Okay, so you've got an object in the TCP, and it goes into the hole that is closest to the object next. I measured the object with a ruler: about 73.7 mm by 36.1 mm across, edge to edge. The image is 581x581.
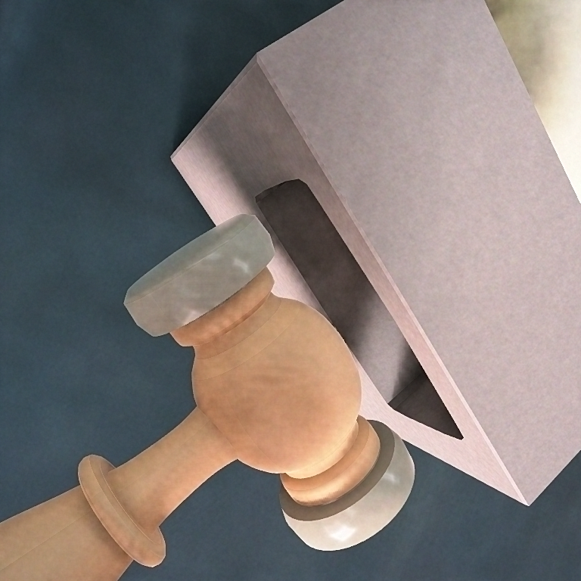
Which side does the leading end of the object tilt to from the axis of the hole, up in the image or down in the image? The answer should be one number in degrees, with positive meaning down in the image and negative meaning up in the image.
0
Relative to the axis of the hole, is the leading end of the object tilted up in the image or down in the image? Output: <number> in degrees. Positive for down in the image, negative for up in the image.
0
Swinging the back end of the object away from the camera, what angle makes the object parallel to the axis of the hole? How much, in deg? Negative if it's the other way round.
0
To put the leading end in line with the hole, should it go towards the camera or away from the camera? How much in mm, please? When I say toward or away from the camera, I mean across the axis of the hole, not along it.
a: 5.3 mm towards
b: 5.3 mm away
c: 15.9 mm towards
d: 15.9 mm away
b
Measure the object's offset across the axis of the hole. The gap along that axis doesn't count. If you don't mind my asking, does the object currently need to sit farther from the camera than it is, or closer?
farther
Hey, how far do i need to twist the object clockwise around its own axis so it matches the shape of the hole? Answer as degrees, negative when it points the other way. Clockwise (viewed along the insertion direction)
-1
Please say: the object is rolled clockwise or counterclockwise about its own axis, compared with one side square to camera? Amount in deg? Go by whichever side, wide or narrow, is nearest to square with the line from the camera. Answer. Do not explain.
Clockwise, 22 degrees
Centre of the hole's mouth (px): (354, 313)
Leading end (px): (336, 335)
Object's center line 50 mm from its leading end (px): (160, 477)
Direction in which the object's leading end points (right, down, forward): [0.77, -0.58, 0.27]
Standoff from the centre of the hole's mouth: 8.8 mm
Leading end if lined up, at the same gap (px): (328, 335)
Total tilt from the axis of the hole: 1 degree
